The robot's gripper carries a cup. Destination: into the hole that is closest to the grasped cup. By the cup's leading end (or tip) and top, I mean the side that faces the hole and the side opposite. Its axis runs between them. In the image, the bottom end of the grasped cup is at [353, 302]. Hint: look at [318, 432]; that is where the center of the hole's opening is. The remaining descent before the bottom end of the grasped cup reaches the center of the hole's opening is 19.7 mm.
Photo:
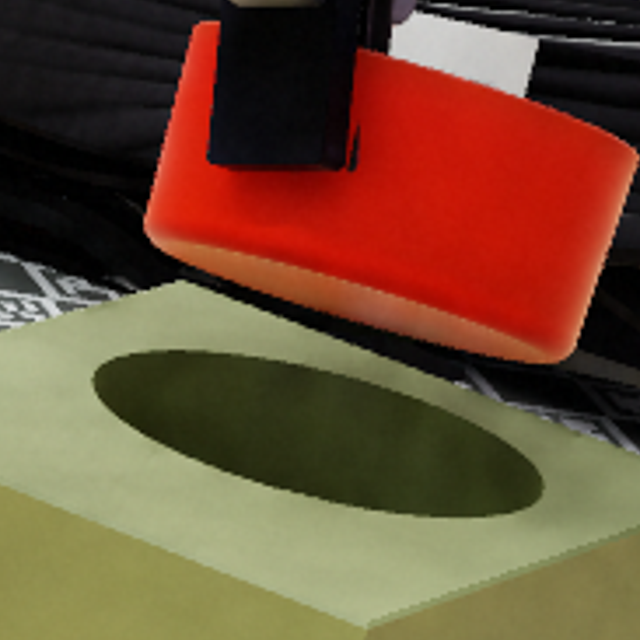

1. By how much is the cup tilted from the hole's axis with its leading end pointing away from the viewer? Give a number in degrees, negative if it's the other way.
-20
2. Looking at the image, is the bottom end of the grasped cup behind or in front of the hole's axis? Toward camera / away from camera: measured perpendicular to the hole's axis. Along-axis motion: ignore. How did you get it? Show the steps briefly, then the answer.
Leading end at [353, 302], hole at [318, 432]
Gap along the axis ≈ 19.7 mm
Pushed straight in, it lands at [324, 419]
Its miss has a component of 14.3 px away from the viewer
Scale that way ≈ 1.73 px/mm
Offset = 14.3 / 1.73 = 8.3 mm
Answer: behind
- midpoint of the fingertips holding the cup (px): [291, 173]
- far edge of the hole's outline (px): [333, 372]
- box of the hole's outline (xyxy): [92, 350, 543, 517]
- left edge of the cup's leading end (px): [142, 240]
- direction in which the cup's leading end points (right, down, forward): [-0.29, 0.95, -0.08]
